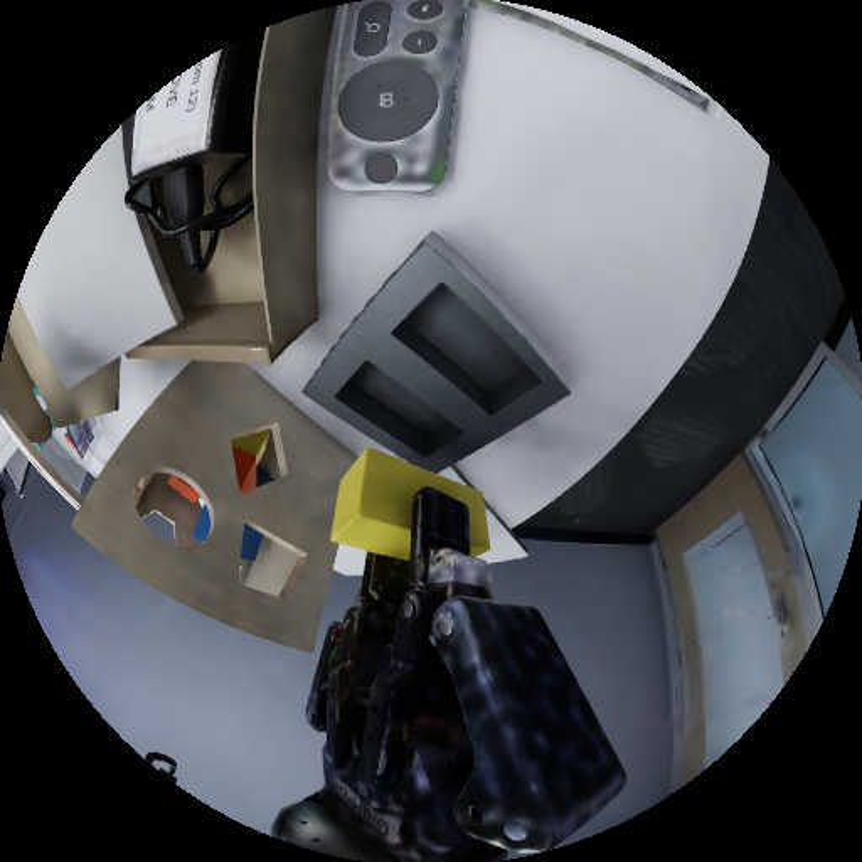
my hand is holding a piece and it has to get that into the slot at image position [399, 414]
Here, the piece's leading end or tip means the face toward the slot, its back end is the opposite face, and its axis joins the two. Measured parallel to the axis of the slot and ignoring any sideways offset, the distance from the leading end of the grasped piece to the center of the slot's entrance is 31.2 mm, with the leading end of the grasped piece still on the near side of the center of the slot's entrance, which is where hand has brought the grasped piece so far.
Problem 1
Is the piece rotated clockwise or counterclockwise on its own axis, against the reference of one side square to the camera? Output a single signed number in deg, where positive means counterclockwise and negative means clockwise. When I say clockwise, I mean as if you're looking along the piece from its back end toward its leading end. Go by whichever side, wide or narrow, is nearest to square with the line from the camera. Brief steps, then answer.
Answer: Across its leading end, its midline runs from (352, 464) to (463, 504)
Square to the camera, that would run from (348, 484) to (478, 487)
So it's rolled about 32° clockwise
Answer: -32
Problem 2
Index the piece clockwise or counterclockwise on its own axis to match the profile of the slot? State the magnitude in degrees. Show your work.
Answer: Across its leading end, its midline runs from (352, 464) to (463, 504)
Matched to the slot, that would run from (356, 459) to (458, 507)
So it's rolled about 7° counterclockwise
Answer: clockwise, 7°
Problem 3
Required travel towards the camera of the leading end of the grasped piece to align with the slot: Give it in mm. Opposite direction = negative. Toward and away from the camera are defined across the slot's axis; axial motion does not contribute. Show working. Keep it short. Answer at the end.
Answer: Leading end at (413, 486), slot at (399, 414)
Gap along the axis ≈ 31.2 mm
Pushed straight in, it lands at (421, 435)
Its miss has a component of 15.7 px away from the camera
Scale that way ≈ 1.43 px/mm
Offset = 15.7 / 1.43 = 11.0 mm
Answer: 11.0
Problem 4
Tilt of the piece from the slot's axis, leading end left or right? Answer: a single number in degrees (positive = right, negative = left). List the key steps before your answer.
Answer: Leading end at (413, 486)
10 mm back along its center line: (413, 506)
If it were straight, that would be at (410, 506)
The difference has a component of 2.9 px right
At about 2.39 px/mm, that's 2.9 / 2.39 = 1.2 mm
Its back end leans asin(1.2 / 10) = 7° that way, so its leading end points left
Answer: -7
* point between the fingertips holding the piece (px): (417, 514)
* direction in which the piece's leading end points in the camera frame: [-0.02, -0.72, 0.69]
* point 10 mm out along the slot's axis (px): (395, 429)
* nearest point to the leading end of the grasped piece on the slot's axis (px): (386, 466)
